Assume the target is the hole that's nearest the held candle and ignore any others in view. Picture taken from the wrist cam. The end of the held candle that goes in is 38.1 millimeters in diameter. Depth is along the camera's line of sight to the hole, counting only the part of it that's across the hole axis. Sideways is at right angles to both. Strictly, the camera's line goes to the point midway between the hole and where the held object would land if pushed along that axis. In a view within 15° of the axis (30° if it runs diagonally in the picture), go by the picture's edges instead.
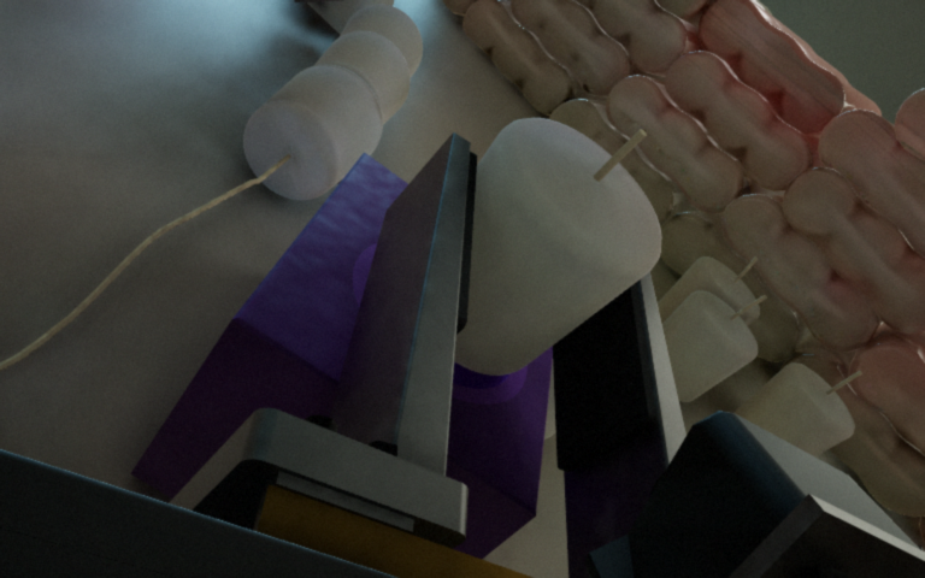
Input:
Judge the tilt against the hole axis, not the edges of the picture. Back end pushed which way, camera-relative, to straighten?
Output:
Away from the camera.
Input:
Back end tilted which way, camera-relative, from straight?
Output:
Toward the camera.
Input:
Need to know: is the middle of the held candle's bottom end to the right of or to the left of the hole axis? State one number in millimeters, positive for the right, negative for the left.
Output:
3.4
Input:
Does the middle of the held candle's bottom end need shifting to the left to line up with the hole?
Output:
Yes
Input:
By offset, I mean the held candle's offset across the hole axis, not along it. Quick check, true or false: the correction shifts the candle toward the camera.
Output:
True
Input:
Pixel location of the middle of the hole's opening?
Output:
(444,317)
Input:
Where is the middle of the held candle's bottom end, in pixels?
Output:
(468,312)
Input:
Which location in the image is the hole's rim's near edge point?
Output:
(408,355)
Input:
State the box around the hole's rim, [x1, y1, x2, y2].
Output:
[368, 253, 513, 388]
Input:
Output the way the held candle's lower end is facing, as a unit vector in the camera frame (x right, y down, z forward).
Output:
[-0.53, 0.58, 0.62]
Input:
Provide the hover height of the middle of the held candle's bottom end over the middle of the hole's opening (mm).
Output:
4.1 mm
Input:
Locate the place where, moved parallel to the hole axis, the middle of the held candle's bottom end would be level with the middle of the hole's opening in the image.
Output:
(458,324)
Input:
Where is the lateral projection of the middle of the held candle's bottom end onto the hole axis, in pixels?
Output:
(454,305)
